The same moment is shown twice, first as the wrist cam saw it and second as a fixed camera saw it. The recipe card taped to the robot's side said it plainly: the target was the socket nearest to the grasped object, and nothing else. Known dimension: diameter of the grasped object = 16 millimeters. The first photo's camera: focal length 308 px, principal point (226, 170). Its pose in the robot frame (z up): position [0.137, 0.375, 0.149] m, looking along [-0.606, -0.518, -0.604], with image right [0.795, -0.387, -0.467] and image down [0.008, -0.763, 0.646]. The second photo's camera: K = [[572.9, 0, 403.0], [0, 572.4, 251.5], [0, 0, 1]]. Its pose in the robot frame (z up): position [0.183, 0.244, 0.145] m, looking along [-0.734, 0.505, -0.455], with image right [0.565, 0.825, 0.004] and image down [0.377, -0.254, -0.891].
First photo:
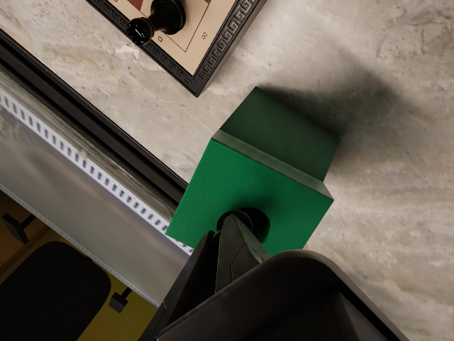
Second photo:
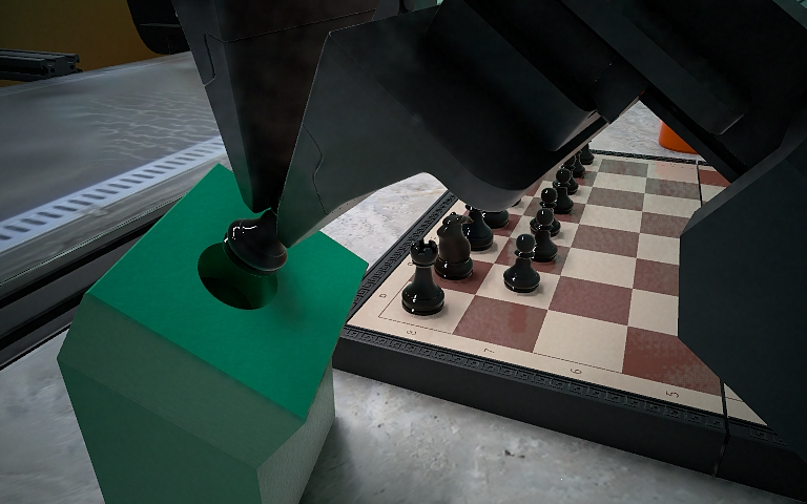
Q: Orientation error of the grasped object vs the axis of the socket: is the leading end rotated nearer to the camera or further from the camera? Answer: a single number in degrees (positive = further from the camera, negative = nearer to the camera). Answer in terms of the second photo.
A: -13
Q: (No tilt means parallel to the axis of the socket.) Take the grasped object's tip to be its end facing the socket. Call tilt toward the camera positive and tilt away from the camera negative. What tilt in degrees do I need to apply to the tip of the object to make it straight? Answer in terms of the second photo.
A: -13°
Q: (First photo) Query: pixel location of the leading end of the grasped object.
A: (236, 225)
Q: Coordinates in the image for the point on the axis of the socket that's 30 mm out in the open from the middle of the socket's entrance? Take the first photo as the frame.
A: (244, 265)
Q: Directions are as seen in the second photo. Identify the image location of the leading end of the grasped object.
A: (248, 255)
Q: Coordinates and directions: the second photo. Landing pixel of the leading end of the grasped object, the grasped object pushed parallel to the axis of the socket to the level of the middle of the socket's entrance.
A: (245, 260)
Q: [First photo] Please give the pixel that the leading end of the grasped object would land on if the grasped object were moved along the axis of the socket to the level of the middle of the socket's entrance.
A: (237, 224)
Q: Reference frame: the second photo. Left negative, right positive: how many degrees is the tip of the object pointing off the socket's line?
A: -4°
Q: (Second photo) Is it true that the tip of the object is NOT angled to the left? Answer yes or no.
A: no
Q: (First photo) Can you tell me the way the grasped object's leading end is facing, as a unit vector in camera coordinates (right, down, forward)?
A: [0.28, -0.11, 0.95]
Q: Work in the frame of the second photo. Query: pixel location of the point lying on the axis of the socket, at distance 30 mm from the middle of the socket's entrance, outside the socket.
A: (295, 191)
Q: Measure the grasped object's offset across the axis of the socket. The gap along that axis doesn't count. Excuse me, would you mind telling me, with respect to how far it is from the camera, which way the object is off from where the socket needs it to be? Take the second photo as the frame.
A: Too far from the camera
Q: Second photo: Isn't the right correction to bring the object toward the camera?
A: Yes
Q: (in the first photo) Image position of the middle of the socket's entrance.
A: (248, 227)
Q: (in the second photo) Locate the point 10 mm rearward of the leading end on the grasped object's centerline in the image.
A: (271, 227)
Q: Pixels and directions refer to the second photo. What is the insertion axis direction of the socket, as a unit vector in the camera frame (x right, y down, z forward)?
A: [-0.56, 0.61, 0.56]
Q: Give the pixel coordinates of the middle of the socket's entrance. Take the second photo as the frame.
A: (239, 274)
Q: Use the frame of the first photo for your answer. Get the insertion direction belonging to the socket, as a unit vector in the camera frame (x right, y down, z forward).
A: [0.11, -0.27, 0.96]
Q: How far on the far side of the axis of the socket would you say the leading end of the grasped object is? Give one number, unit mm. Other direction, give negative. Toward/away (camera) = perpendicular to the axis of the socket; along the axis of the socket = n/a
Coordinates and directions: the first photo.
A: -1.1
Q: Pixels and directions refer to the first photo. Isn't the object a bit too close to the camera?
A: Yes
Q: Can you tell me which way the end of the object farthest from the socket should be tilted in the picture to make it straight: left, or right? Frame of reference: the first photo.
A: Right
